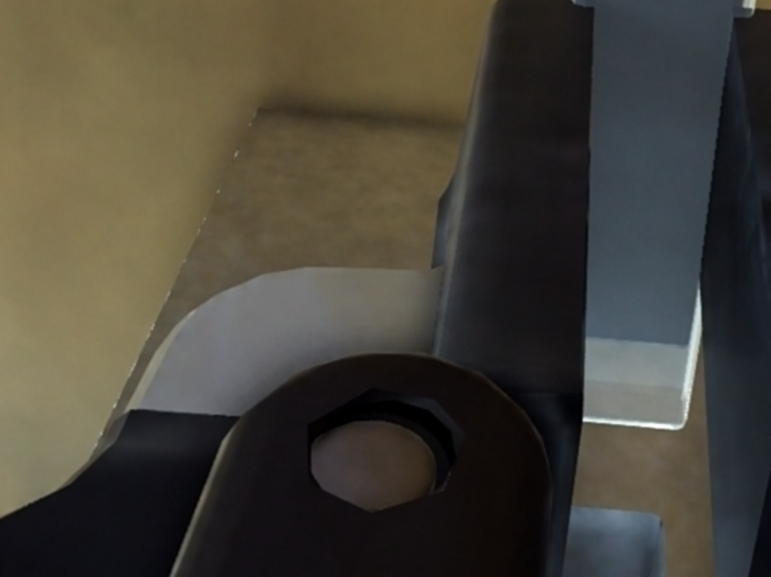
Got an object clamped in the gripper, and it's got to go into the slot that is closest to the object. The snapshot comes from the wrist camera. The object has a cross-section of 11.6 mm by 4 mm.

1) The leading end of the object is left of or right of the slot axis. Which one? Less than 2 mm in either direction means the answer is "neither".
neither
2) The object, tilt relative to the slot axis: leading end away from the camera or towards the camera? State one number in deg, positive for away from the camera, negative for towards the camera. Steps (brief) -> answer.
If it were straight, the object would be seen about 45° from end-on
It's seen about 46° from end-on
Its rear end leans 46 - 45 = 1° away from the camera, so its leading end points towards the camera
=> -1
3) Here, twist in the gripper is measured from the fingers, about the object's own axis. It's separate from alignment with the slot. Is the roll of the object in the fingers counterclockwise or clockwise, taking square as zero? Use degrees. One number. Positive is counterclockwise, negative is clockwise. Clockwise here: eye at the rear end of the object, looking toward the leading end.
-1
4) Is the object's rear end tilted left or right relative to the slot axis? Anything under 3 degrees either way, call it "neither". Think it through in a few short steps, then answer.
Leading end at (611, 409)
30 mm back along its center line: (652, 76)
If it were straight, that would be at (658, 80)
The difference has a component of 6.0 px left
At about 15.06 px/mm, that's 6.0 / 15.06 = 0.4 mm
Its rear end leans asin(0.4 / 30) = 1° that way, so its leading end points right
=> neither
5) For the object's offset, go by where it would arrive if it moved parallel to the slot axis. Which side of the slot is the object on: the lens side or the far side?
the far side
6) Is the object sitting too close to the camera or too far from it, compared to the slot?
Too far
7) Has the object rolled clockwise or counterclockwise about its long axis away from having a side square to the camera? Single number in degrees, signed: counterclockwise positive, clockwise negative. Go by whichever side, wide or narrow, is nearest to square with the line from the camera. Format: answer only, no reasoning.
4
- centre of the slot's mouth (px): (572, 542)
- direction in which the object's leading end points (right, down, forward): [-0.08, 0.87, 0.48]
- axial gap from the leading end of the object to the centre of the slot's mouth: 11.0 mm
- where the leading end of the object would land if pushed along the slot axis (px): (597, 505)
